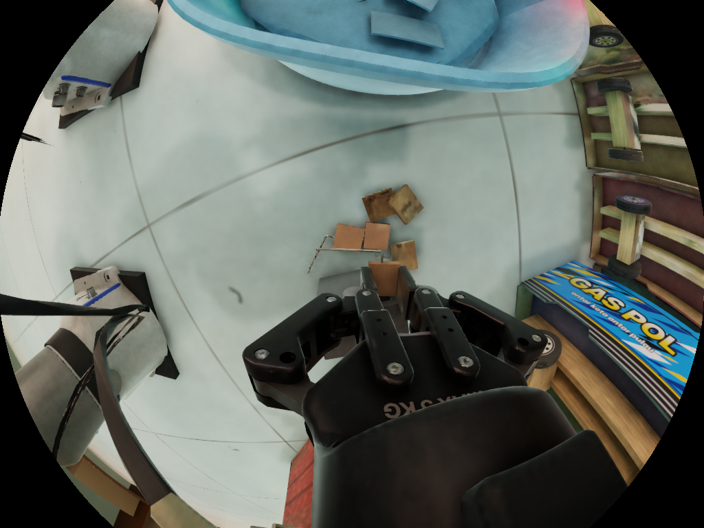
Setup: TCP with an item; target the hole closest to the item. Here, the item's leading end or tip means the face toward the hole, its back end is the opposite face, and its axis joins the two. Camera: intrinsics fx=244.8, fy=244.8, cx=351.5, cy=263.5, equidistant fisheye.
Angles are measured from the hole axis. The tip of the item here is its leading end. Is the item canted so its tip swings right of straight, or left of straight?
Left

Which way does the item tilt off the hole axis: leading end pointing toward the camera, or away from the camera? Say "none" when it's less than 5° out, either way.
none

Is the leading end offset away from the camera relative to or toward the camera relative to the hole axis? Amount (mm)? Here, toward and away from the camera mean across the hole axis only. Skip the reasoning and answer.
Toward, 1.6 mm
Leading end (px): [381, 294]
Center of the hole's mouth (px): [374, 300]
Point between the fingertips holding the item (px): [382, 279]
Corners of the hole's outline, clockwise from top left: [357, 301], [389, 294], [391, 299], [358, 307]
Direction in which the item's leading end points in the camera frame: [-0.03, 0.92, 0.39]
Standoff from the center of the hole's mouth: 4.8 mm
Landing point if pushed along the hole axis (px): [382, 299]
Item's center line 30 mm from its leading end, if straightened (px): [374, 255]
